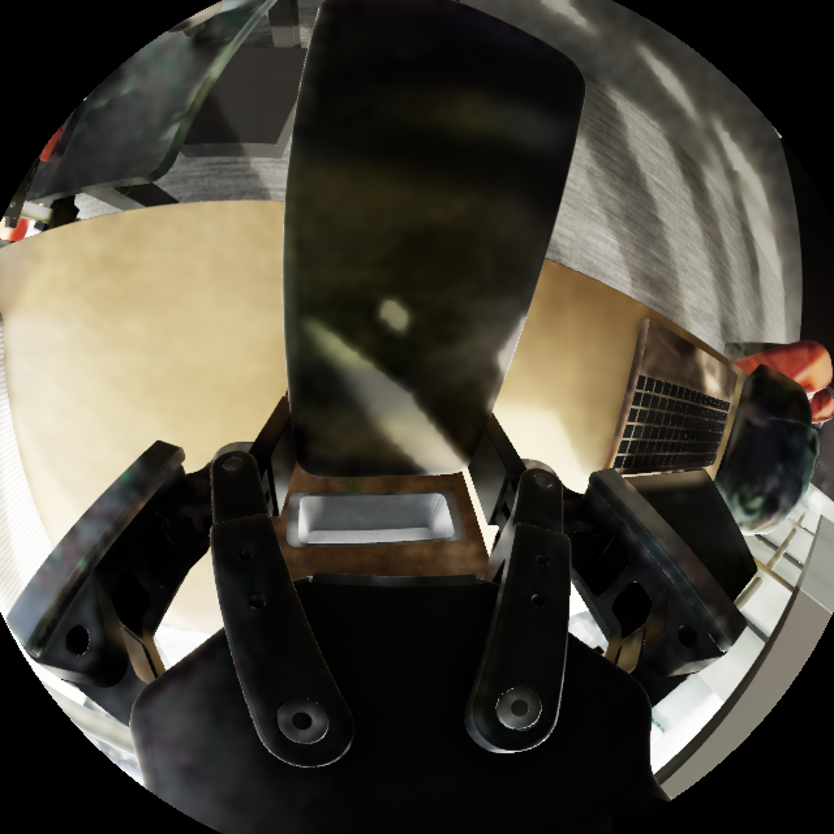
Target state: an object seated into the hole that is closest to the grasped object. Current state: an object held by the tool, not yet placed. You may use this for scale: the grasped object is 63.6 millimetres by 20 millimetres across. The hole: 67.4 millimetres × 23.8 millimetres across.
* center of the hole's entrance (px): (376, 517)
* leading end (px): (382, 459)
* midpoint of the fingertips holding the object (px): (386, 420)
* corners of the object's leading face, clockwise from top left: (312, 441), (445, 440), (456, 476), (309, 480)
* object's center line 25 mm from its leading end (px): (389, 409)
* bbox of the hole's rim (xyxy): [297, 492, 455, 543]
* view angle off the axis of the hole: 31°
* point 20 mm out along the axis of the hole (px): (379, 491)
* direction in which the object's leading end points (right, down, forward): [-0.16, 0.73, 0.66]
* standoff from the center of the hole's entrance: 30 mm
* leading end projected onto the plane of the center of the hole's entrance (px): (377, 501)
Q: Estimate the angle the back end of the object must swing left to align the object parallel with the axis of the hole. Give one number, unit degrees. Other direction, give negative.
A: 0
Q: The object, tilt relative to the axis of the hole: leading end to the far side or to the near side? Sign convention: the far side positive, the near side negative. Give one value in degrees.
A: +1
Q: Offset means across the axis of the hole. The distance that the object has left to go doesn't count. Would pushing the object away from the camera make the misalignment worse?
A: Yes
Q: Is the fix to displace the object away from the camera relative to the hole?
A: No
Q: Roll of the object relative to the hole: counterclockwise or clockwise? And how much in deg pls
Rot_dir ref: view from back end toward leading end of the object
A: 0°
